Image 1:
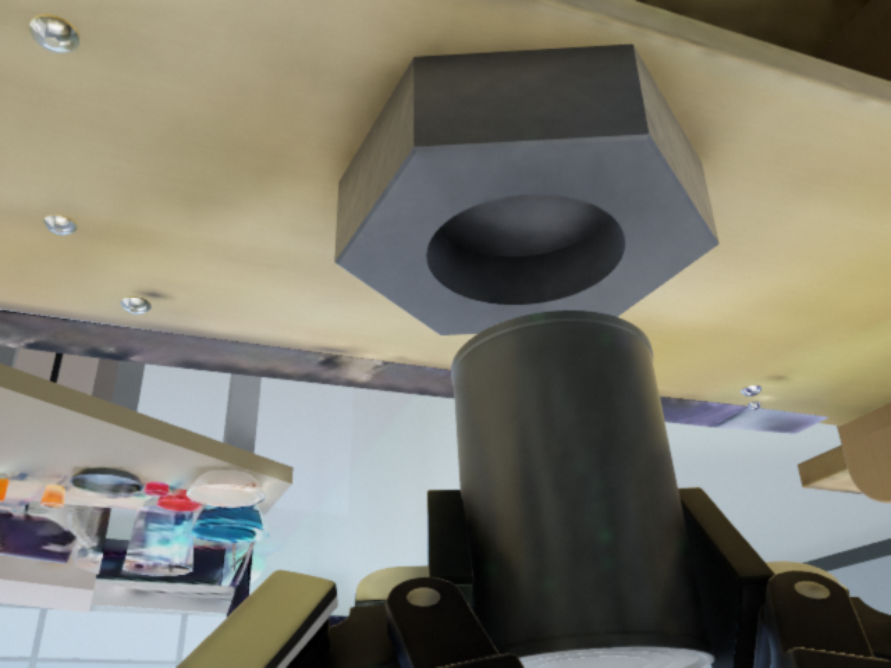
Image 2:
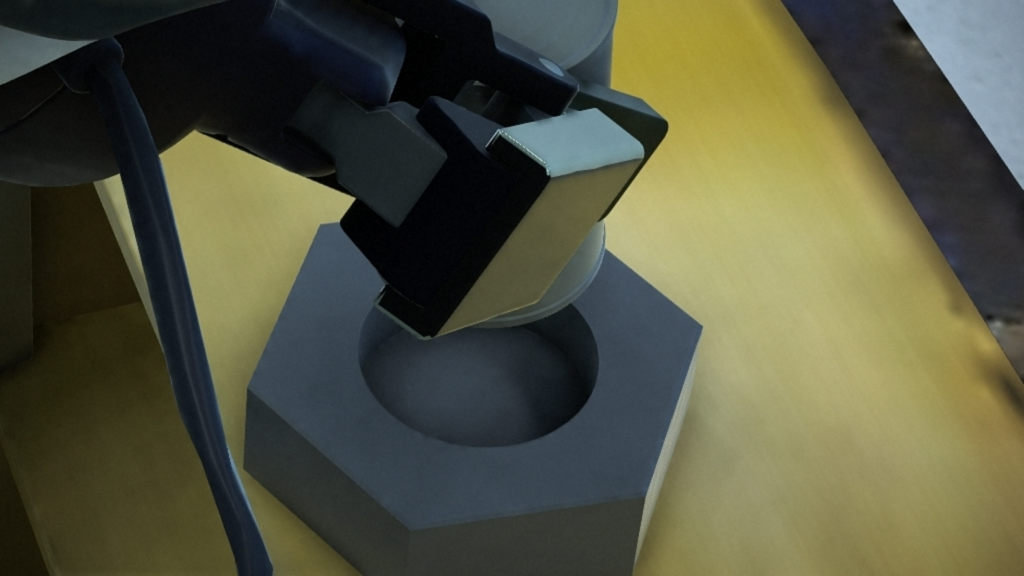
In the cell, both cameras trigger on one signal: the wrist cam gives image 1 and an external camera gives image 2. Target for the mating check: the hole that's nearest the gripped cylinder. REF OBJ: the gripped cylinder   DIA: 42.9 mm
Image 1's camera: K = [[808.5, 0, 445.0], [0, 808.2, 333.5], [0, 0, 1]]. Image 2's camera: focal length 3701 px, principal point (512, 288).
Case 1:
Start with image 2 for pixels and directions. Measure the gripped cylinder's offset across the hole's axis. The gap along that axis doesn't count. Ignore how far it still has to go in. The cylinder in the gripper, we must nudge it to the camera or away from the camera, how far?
To the camera, 4.6 mm.
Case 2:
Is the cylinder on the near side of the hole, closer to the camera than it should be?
No
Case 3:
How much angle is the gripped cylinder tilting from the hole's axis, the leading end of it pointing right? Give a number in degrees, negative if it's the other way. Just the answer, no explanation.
+4
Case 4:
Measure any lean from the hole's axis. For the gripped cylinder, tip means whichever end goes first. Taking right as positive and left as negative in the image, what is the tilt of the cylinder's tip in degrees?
4°
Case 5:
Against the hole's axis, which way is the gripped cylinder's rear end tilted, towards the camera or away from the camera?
towards
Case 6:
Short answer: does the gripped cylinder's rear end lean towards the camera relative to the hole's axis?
yes
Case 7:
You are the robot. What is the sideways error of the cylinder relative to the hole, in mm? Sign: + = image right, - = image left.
-1.0 mm
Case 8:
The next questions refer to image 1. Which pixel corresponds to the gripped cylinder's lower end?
(550, 364)
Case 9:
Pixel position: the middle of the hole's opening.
(525, 255)
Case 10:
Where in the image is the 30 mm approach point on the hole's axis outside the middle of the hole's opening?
(534, 375)
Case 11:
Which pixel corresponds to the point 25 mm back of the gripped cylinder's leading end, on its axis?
(564, 474)
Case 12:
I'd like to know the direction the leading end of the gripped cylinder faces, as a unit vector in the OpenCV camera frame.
[-0.04, -0.85, 0.52]
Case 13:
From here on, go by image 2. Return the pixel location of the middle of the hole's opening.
(478, 354)
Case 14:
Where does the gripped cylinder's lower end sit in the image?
(486, 238)
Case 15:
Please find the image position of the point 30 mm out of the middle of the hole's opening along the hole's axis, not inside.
(491, 244)
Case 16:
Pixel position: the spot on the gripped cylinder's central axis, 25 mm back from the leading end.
(488, 144)
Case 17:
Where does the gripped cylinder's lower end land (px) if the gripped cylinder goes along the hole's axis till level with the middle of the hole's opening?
(475, 335)
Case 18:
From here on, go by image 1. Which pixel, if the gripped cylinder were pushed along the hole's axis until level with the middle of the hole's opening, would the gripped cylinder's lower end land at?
(541, 261)
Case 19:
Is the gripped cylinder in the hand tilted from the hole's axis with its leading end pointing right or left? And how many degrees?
2° left
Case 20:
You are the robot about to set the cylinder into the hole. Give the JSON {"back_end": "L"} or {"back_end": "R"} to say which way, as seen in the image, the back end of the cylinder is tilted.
{"back_end": "R"}
